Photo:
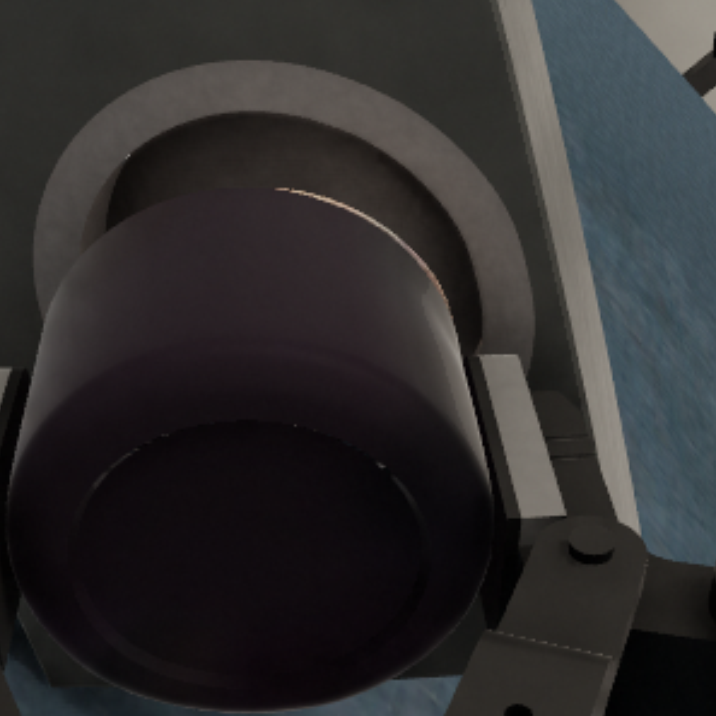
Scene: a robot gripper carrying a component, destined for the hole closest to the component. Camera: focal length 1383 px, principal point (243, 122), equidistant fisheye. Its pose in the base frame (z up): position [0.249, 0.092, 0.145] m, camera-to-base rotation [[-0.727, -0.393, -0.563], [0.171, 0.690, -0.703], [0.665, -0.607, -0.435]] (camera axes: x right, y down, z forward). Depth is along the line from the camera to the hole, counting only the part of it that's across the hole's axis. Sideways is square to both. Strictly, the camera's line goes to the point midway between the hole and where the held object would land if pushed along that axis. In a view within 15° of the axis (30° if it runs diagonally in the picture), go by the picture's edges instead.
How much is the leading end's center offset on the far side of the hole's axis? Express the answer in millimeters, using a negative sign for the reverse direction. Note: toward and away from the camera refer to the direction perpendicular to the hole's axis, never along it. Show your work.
Leading end at (252, 368), hole at (274, 306)
Gap along the axis ≈ 10.7 mm
Pushed straight in, it lands at (271, 331)
Its miss has a component of 23.6 px to the far side
Scale that way ≈ 5.78 px/mm
Offset = 23.6 / 5.78 = 4.1 mm
So: +4.1
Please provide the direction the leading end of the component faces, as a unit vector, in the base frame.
[-0.38, -0.91, -0.17]
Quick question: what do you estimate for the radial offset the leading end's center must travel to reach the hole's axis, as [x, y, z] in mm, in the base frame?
[2.1, -1.4, 3.4]
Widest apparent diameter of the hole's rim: 417 px
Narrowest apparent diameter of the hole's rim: 348 px
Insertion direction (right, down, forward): [0.26, -0.36, 0.90]
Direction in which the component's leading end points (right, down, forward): [0.01, -0.38, 0.93]
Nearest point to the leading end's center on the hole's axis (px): (256, 343)
